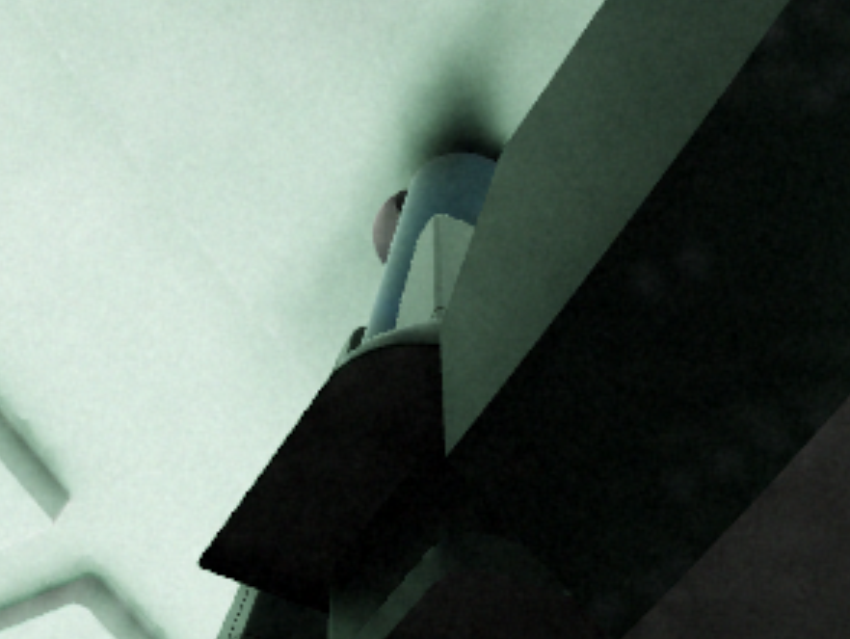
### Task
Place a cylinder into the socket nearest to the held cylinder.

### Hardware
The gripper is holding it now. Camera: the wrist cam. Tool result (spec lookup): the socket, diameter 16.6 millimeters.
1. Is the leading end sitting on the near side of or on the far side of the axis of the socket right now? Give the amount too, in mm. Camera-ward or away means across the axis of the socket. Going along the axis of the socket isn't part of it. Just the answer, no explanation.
9.3 mm to the near side

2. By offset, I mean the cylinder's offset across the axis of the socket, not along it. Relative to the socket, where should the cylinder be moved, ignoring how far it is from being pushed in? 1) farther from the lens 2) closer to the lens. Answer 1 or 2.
1

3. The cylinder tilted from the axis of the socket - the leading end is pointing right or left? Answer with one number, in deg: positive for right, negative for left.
-3.7
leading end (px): (465, 201)
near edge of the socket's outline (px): (450, 190)
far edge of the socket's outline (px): (413, 287)
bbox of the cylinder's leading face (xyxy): [408, 150, 522, 250]
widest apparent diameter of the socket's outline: 120 px
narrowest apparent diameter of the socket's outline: 102 px
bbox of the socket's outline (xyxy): [373, 186, 490, 291]
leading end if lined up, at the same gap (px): (427, 250)
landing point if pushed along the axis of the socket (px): (468, 191)
